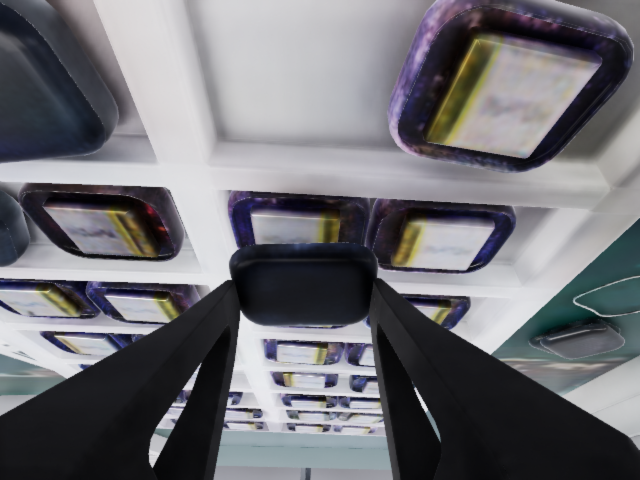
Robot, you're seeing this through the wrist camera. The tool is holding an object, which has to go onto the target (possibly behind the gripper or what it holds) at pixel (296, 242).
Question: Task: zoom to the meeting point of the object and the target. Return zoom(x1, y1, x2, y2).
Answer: zoom(210, 150, 430, 370)
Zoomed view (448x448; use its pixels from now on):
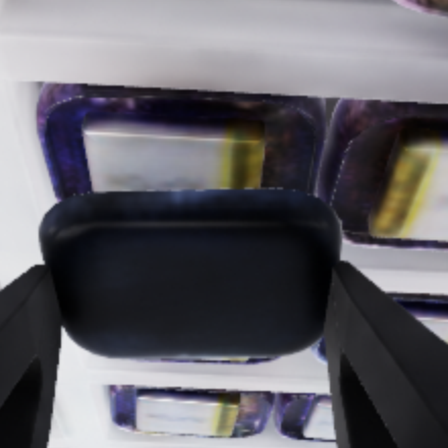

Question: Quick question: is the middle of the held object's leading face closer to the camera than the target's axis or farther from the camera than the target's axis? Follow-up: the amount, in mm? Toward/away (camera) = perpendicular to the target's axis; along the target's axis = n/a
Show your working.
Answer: Leading end at (193, 277), target at (175, 187)
Gap along the axis ≈ 15.7 mm
Pushed straight on, it lands at (198, 199)
Its miss has a component of 10.0 px farther from the camera
Scale that way ≈ 3.49 px/mm
Offset = 10.0 / 3.49 = 2.9 mm
Answer: farther, 2.9 mm

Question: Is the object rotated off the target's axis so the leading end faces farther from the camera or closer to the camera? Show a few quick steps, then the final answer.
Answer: Leading end at (193, 277)
10 mm back along its center line: (191, 328)
If it were straight, that would be at (190, 334)
The difference has a component of 5.5 px closer to the camera
At about 3.0 px/mm, that's 5.5 / 3.0 = 1.8 mm
Its tail end leans asin(1.8 / 10) = 10° that way, so its leading end points farther from the camera
Answer: farther

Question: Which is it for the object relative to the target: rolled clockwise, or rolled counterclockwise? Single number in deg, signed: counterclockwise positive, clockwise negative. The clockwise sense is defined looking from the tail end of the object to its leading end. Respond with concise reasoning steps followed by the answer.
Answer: Across its leading end, its midline runs from (50, 280) to (338, 275)
Matched to the target, that would run from (48, 274) to (337, 281)
So it's rolled about 4° counterclockwise
Answer: 4

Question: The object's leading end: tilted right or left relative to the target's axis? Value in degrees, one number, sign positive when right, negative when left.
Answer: -1

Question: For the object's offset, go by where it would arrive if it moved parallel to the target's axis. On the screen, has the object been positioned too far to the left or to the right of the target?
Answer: It has been positioned too far to the right.

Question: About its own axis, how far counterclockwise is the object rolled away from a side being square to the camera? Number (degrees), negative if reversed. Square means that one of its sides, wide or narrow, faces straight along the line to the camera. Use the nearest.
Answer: 5
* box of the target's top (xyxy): [79, 131, 267, 235]
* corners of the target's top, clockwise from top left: (79, 131), (267, 139), (255, 235), (97, 228)
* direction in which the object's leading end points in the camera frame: [0.00, -0.66, 0.75]
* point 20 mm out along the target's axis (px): (166, 291)
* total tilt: 11 degrees
